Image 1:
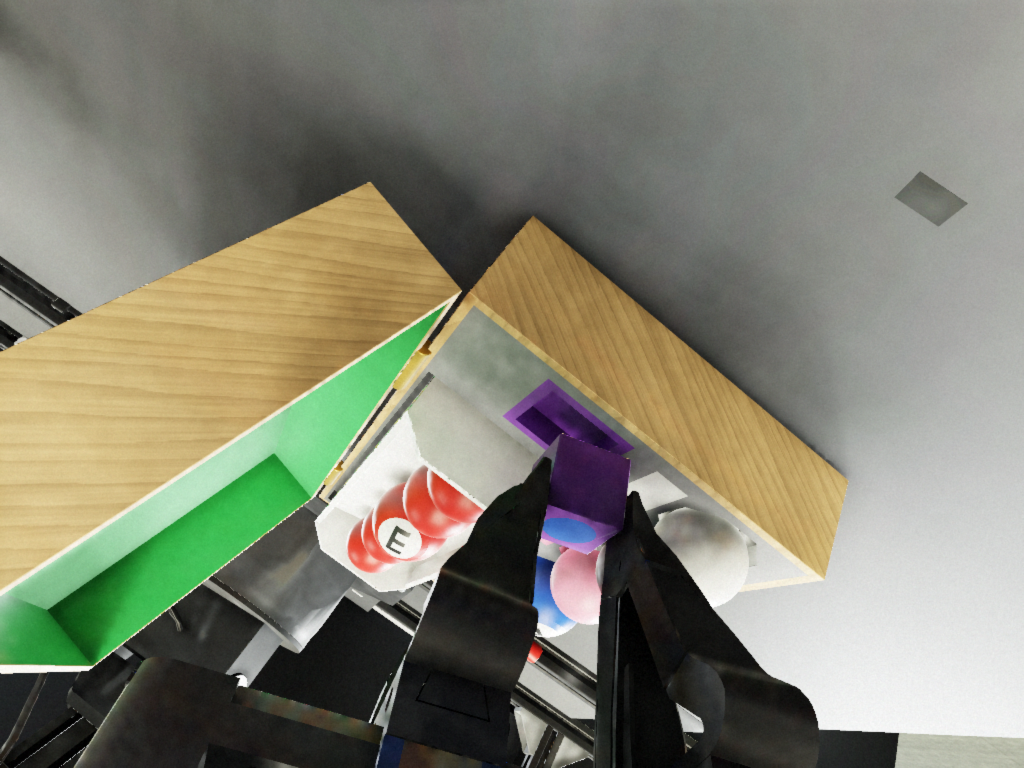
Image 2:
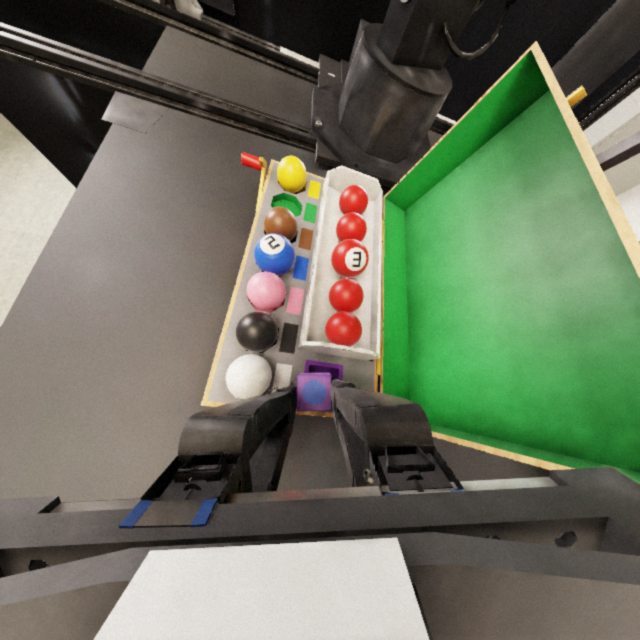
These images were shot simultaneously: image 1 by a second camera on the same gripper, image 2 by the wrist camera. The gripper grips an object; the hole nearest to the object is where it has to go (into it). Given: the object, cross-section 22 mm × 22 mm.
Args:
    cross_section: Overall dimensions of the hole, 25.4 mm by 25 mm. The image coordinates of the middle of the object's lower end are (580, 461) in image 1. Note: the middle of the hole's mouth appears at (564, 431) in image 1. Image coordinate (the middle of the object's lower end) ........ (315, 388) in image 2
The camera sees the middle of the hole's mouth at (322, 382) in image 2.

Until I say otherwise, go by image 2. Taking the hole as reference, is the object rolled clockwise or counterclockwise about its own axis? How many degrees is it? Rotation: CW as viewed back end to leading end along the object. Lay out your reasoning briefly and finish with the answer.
Across its leading end, its midline runs from (300, 388) to (330, 388)
Matched to the hole, that would run from (300, 385) to (330, 390)
So it's rolled about 9° counterclockwise
Final answer: counterclockwise, 9 degrees

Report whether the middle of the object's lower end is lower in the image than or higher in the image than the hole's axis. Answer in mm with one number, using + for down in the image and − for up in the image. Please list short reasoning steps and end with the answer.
Leading end at (315, 388), hole at (322, 382)
Gap along the axis ≈ 7.8 mm
Pushed straight in, it lands at (313, 387)
Its miss has a component of 4.9 px down in the image
Scale that way ≈ 1.35 px/mm
Offset = 4.9 / 1.35 = 3.6 mm
Final answer: 3.6

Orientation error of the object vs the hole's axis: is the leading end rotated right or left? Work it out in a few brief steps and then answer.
Leading end at (315, 388)
20 mm back along its center line: (314, 392)
If it were straight, that would be at (322, 389)
The difference has a component of 8.1 px left
At about 1.52 px/mm, that's 8.1 / 1.52 = 5.3 mm
Its back end leans asin(5.3 / 20) = 15° that way, so its leading end points right
Final answer: right

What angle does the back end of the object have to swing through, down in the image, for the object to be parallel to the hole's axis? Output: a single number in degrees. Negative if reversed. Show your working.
Leading end at (315, 388)
20 mm back along its center line: (314, 392)
If it were straight, that would be at (322, 389)
The difference has a component of 2.7 px down in the image
At about 1.66 px/mm, that's 2.7 / 1.66 = 1.6 mm
Its back end leans asin(1.6 / 20) = 5° that way, so its leading end points up in the image
Final answer: -5

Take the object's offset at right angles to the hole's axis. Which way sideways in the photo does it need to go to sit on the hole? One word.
right

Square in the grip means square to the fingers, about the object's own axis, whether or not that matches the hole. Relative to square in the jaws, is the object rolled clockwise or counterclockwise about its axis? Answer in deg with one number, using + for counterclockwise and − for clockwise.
-2
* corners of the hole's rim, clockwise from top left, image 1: (514, 418), (552, 390), (619, 445), (575, 467)
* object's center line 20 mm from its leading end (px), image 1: (569, 524)
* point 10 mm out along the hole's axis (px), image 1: (550, 456)
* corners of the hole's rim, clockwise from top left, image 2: (309, 364), (339, 369), (336, 401), (304, 397)
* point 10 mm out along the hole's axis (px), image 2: (326, 383)
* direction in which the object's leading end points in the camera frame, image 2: [0.01, 0.22, 0.98]
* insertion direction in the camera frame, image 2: [-0.26, 0.28, 0.92]
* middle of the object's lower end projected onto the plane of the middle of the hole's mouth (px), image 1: (591, 441)
